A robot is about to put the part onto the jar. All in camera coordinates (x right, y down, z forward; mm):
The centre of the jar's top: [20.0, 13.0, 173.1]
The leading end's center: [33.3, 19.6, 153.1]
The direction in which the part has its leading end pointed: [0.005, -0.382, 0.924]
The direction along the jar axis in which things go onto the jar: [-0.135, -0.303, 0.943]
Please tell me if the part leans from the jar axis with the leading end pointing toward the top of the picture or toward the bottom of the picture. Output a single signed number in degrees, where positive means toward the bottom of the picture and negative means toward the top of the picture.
-5
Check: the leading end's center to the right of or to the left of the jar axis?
Right
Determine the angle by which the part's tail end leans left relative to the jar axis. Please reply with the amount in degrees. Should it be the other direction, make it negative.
+8
